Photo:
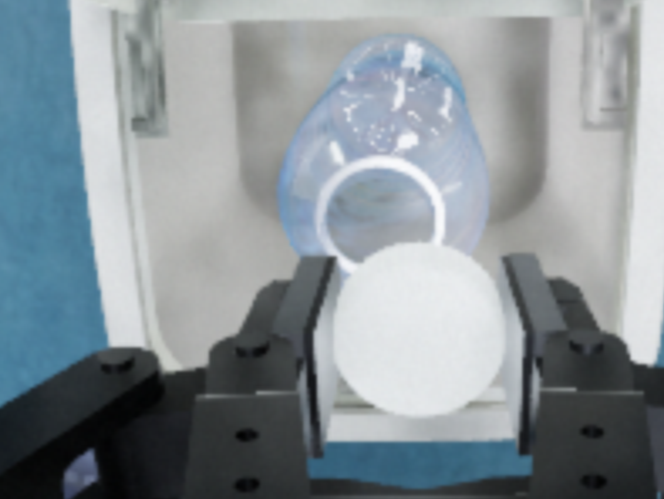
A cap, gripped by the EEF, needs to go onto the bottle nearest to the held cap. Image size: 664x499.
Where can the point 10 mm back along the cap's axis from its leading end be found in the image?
(419, 344)
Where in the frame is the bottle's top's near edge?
(382, 155)
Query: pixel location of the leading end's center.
(419, 319)
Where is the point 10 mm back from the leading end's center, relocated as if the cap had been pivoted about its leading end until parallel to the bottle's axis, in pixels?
(419, 343)
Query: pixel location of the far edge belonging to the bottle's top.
(377, 282)
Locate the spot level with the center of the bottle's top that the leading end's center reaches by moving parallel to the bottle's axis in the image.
(418, 245)
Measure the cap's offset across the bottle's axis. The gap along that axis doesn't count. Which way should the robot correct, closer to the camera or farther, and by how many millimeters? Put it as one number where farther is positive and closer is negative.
-5.7 mm
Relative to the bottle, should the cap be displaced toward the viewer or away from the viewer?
Toward the viewer
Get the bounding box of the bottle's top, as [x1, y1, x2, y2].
[313, 156, 447, 281]
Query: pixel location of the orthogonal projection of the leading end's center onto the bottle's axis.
(372, 289)
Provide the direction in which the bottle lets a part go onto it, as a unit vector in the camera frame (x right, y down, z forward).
[-0.01, -0.26, 0.97]
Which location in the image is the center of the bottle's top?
(380, 220)
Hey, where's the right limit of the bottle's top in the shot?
(447, 223)
